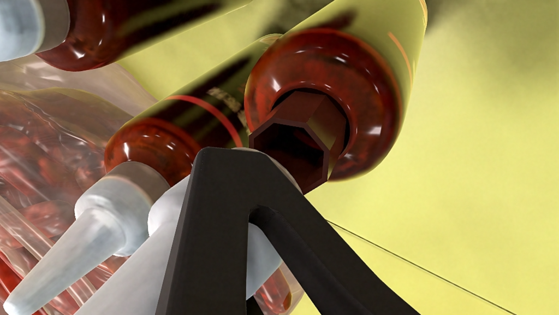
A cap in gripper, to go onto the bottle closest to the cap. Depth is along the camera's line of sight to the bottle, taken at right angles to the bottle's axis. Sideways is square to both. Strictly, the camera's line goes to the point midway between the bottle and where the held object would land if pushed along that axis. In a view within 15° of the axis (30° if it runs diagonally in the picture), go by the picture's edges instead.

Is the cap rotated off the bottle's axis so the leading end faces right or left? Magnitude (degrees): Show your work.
Leading end at x=256, y=201
30 mm back along its center line: x=164, y=283
If it were straight, that would be at x=189, y=296
The difference has a component of 29.1 px left
At about 5.66 px/mm, that's 29.1 / 5.66 = 5.1 mm
Its back end leans asin(5.1 / 30) = 10° that way, so its leading end points right
Final answer: 10° right
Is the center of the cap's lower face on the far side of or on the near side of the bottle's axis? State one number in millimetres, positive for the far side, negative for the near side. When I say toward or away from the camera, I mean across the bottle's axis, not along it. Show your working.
Leading end at x=256, y=201, bottle at x=287, y=158
Gap along the axis ≈ 12.9 mm
Pushed straight on, it lands at x=275, y=173
Its miss has a component of 19.5 px to the far side
Scale that way ≈ 3.18 px/mm
Offset = 19.5 / 3.18 = 6.1 mm
Final answer: 6.1
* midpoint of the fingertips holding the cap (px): x=203, y=192
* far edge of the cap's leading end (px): x=234, y=233
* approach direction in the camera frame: [0.34, -0.47, 0.81]
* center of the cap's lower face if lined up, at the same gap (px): x=268, y=185
